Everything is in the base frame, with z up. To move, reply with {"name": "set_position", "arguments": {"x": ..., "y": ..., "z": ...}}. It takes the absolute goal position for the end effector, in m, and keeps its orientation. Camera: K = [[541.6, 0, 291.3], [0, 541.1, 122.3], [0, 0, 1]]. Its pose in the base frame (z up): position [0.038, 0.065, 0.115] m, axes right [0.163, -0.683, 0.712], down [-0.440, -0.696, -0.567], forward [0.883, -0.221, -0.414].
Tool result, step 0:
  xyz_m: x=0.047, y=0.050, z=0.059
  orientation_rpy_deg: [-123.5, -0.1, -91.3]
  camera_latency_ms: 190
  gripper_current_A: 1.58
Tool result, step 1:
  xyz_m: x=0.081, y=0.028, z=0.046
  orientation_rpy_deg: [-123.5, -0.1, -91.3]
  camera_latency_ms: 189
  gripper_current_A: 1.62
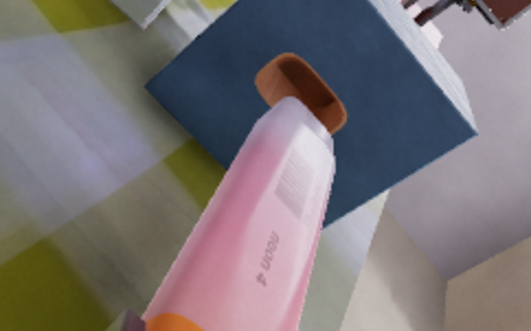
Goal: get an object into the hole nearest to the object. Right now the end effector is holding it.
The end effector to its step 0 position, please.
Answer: {"name": "set_position", "arguments": {"x": 0.047, "y": 0.050, "z": 0.059}}
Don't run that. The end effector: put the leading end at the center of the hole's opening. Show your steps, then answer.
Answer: Now at x=0.081, y=0.028, z=0.046
Move by x=0.028, y=0.001, z=-0.006
x: 0.081 + 0.028 = 0.109
y: 0.028 + 0.001 = 0.029
z: 0.046 - 0.006 = 0.040
Answer: {"name": "set_position", "arguments": {"x": 0.109, "y": 0.029, "z": 0.040}}
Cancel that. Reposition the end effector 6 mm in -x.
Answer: {"name": "set_position", "arguments": {"x": 0.075, "y": 0.028, "z": 0.046}}
